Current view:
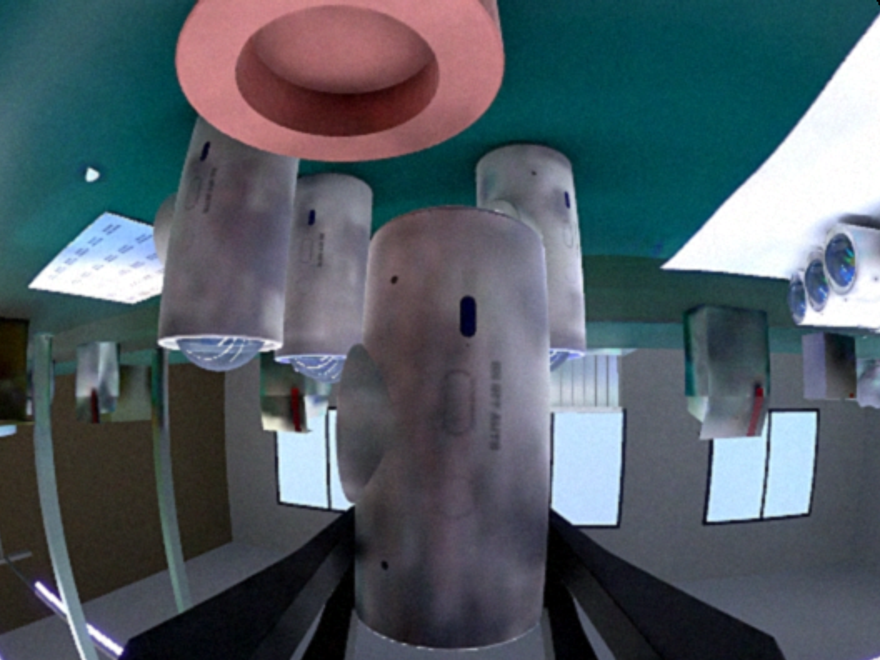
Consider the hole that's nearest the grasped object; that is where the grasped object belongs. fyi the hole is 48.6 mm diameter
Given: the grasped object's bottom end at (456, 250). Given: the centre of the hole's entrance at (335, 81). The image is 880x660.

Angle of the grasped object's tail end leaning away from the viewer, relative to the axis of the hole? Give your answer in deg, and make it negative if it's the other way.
-7
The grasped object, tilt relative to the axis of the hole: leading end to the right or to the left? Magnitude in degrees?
2° right
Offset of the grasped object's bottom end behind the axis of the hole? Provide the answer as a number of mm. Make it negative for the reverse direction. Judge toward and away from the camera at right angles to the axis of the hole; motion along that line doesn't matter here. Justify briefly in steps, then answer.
Leading end at (456, 250), hole at (335, 81)
Gap along the axis ≈ 33.8 mm
Pushed straight in, it lands at (455, 150)
Its miss has a component of 66.6 px away from the viewer
Scale that way ≈ 2.2 px/mm
Offset = 66.6 / 2.2 = 30.3 mm
So: 30.3
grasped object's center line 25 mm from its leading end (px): (455, 336)
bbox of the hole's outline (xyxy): [235, 5, 439, 136]
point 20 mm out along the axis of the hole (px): (326, 144)
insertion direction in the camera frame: [0.00, -1.00, -0.01]
